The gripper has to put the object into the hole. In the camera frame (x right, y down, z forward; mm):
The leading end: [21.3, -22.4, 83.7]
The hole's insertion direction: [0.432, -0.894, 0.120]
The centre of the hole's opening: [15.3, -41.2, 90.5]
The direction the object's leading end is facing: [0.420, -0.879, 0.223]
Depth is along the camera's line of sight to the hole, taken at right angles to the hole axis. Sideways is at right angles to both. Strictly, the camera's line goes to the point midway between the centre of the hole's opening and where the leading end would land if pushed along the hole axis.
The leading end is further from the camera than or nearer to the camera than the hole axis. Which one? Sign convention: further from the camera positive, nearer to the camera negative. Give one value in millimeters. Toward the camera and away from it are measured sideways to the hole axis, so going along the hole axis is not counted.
-4.7

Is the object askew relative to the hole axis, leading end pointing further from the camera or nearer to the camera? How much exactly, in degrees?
further, 6.0 deg

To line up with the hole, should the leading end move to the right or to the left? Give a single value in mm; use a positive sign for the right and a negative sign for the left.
-13.8
